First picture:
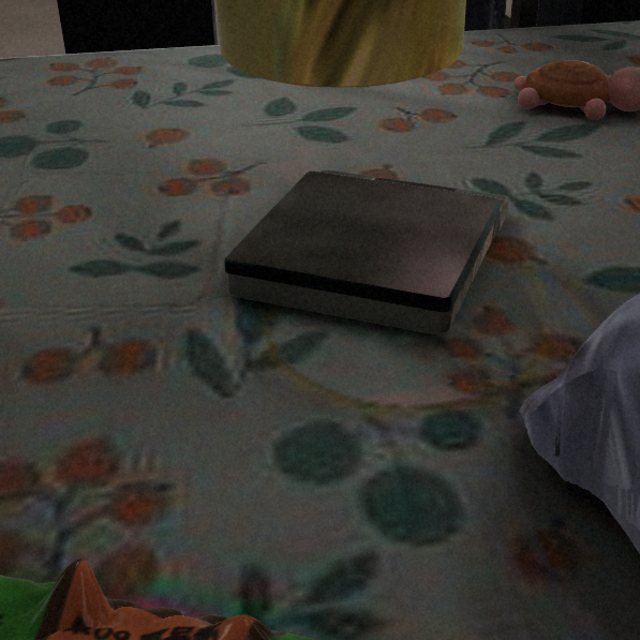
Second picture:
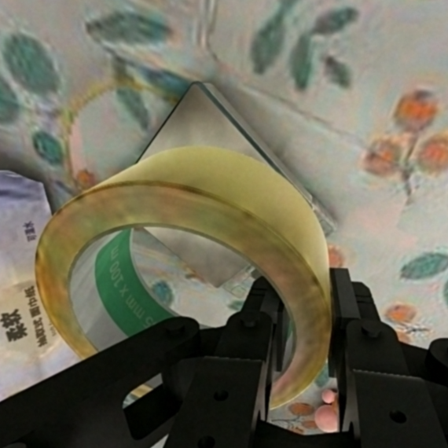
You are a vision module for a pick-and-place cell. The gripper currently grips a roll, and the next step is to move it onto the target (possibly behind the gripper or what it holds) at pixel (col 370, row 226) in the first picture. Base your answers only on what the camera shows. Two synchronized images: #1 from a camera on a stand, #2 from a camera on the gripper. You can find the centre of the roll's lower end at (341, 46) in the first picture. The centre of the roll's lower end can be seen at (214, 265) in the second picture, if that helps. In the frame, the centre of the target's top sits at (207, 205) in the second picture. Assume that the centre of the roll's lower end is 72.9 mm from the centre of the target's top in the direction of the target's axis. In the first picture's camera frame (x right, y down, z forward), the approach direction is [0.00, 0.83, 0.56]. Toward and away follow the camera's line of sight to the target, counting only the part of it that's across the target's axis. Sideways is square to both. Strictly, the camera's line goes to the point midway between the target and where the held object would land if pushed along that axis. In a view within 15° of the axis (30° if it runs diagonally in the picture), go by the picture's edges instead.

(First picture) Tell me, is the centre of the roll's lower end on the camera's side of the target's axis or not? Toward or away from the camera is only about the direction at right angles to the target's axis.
no
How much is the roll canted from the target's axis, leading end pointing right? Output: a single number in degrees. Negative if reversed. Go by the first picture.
0
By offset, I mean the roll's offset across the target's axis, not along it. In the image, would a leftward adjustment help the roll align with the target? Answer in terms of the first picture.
No
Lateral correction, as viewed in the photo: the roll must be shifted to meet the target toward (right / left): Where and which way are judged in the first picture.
Right
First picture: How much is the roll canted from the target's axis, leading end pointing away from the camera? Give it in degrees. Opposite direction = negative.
1
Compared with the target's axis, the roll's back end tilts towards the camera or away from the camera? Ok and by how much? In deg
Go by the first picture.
towards, 1°
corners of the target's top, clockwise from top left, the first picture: (307, 169), (503, 197), (450, 301), (220, 260)
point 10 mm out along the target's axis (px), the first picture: (370, 206)
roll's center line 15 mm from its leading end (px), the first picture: (341, 9)
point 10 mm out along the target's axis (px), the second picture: (203, 211)
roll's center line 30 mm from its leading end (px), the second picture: (192, 307)
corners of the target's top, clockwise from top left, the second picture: (193, 77), (315, 212), (217, 290), (108, 200)
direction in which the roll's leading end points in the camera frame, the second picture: [0.15, -0.57, 0.80]
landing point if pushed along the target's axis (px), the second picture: (244, 204)
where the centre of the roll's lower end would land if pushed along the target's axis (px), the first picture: (342, 205)
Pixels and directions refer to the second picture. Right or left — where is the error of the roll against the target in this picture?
Right
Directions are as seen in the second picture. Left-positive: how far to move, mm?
19.1 mm
